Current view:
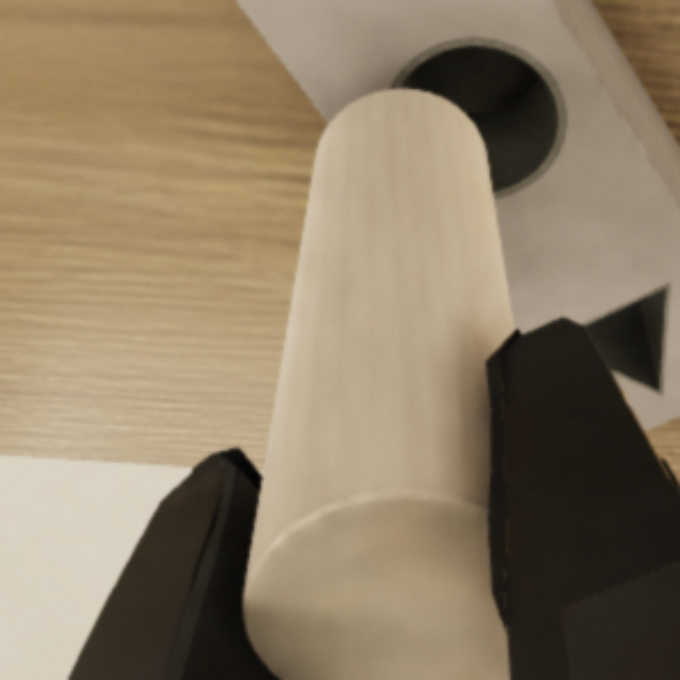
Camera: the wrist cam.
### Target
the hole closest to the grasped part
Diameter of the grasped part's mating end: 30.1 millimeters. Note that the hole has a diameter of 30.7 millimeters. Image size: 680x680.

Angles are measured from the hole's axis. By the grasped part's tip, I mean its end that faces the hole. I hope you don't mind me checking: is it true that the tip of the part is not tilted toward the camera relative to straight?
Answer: Yes
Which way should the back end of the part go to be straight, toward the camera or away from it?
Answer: Away from the camera, by 2°.
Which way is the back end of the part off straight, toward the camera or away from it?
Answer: Toward the camera, by 2°.
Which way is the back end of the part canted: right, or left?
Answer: It's canted right.
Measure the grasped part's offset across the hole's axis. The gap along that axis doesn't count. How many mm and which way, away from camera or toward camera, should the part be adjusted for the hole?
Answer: 2.6 mm toward the camera.
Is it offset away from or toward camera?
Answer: Away
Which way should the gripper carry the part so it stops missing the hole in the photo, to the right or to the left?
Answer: It should carry it to the right.
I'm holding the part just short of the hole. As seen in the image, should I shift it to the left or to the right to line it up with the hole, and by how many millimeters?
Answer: To the right, 12.5 mm
